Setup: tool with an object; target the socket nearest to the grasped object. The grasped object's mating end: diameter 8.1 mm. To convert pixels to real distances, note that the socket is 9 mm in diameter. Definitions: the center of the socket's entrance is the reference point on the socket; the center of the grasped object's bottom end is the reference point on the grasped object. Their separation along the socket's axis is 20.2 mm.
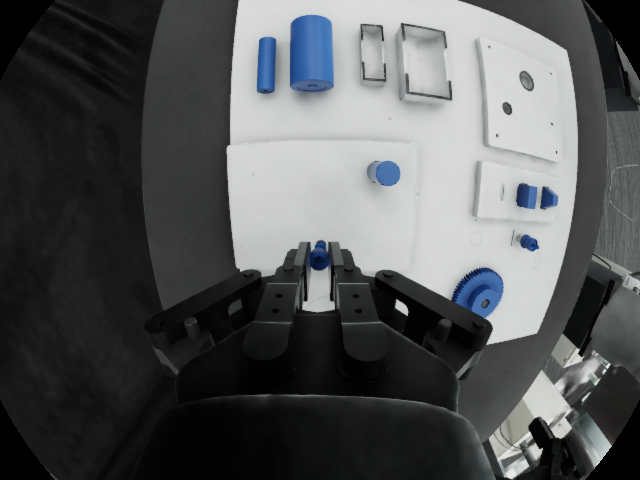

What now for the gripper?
Shift the object 6 mm to the far side. Then push it straight in.
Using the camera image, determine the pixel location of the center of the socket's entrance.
(320, 245)
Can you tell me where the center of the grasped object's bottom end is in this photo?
(320, 247)
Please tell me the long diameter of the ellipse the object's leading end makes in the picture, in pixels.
11 px
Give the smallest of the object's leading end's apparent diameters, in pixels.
11 px
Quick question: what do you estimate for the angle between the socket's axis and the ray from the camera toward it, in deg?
19°
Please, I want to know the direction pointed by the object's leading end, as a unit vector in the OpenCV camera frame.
[0.04, -0.28, 0.96]
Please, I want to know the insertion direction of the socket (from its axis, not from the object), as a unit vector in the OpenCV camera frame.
[0.05, -0.29, 0.95]
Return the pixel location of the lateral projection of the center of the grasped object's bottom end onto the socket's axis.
(319, 254)
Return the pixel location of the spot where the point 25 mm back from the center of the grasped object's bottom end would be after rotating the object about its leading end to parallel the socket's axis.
(318, 259)
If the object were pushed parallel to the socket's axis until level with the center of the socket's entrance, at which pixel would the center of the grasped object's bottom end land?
(321, 238)
